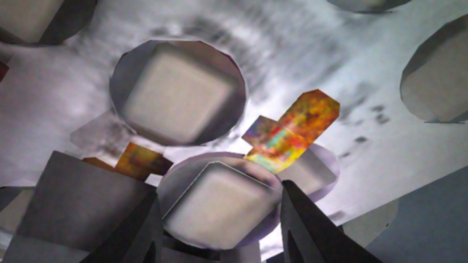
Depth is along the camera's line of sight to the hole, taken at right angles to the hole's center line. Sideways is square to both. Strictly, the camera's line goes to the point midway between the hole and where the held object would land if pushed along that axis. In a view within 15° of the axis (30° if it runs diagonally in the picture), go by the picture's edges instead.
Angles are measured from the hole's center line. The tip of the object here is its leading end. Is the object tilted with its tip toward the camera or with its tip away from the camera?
It's tilted 3° with its tip toward the camera.

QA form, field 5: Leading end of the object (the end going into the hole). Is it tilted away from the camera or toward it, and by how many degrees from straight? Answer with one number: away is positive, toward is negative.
-3°

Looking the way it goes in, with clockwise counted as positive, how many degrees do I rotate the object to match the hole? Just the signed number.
-5

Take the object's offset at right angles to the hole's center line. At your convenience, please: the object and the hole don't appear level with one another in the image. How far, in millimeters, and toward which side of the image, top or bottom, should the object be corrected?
Toward the top, 2.7 mm

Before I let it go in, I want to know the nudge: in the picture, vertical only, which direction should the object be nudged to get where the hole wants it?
Up

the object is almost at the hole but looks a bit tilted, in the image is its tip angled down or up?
its tip is angled down.
